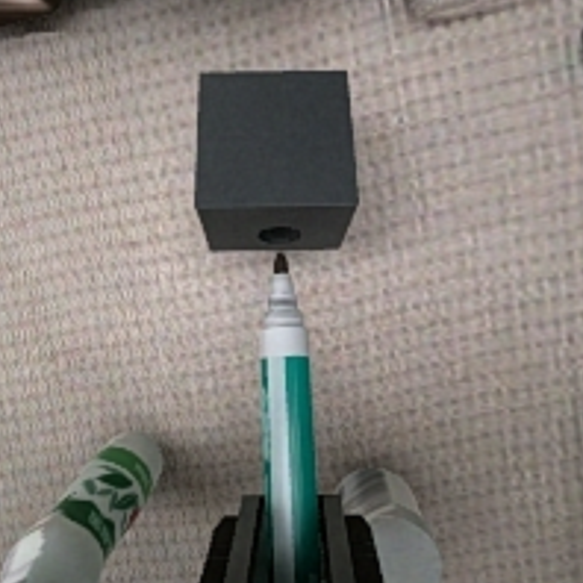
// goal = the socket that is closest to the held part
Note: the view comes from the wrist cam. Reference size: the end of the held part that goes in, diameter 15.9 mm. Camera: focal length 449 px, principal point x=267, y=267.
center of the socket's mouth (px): x=279, y=235
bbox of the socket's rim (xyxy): [257, 226, 301, 243]
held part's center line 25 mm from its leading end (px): x=283, y=325
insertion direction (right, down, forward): [-0.02, -0.95, 0.31]
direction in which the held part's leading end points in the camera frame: [-0.04, -0.96, 0.29]
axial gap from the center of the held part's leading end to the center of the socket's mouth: 10.7 mm
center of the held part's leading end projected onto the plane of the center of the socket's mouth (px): x=279, y=224
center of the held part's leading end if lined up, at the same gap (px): x=280, y=262
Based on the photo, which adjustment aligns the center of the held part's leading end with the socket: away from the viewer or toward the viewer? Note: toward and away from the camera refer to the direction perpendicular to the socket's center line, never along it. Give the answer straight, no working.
away
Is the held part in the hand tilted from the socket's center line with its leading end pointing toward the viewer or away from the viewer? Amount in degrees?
2 degrees toward
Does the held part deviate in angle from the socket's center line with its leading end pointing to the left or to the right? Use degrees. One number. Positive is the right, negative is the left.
-1
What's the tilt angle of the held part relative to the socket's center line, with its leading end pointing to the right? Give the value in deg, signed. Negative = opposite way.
-1
